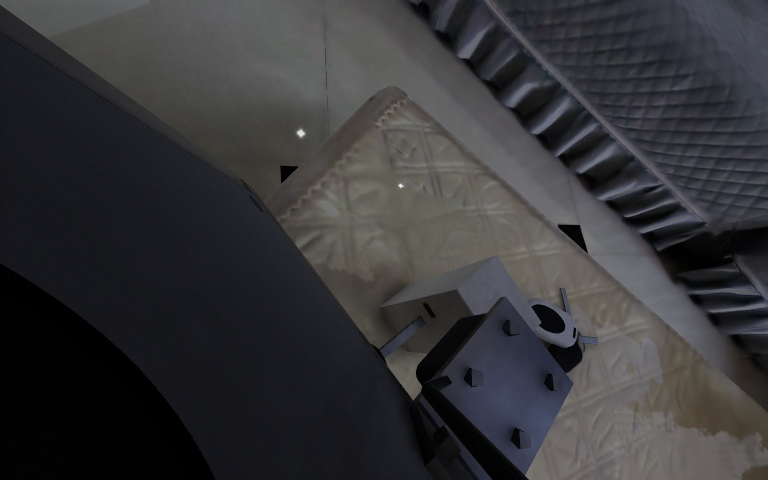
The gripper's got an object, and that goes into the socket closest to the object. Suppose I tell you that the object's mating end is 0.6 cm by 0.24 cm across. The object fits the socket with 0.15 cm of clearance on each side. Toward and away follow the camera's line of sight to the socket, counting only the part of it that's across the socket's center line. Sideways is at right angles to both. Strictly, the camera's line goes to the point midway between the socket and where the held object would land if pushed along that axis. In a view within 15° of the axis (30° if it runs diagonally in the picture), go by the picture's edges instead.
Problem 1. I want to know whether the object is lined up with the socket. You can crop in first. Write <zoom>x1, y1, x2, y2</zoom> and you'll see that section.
<zoom>350, 290, 450, 390</zoom>
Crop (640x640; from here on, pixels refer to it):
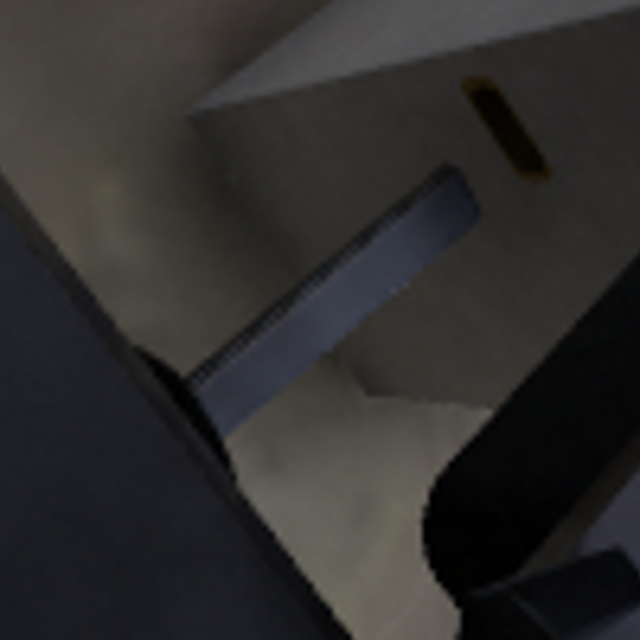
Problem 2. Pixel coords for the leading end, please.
[466, 187]
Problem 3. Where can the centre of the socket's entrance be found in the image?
[506, 129]
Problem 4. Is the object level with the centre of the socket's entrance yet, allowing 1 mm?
no
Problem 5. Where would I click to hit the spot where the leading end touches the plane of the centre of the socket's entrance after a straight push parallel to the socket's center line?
[505, 154]
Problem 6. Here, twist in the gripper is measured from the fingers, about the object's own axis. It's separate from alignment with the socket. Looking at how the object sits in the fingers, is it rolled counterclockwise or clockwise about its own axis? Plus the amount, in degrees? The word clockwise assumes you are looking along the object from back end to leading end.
Unclear from this view: probably between 27.0 degrees clockwise and 15.0 degrees counterclockwise. A closer look or another angle would help.
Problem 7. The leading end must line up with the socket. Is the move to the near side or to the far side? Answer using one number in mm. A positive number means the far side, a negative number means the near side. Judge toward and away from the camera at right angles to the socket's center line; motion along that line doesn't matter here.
-3.4
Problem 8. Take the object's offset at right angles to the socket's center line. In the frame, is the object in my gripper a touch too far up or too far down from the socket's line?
down
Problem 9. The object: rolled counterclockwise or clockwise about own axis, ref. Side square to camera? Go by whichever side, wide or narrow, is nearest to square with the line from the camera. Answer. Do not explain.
clockwise
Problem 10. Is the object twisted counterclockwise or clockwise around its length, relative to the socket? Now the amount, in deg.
Unclear from this view: somewhere between 52.0 degrees clockwise and 10.0 degrees clockwise. I'd look again from closer, or from another side.
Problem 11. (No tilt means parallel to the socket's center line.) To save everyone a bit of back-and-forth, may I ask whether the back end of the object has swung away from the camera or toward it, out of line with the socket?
Away
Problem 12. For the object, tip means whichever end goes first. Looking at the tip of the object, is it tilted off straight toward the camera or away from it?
Toward
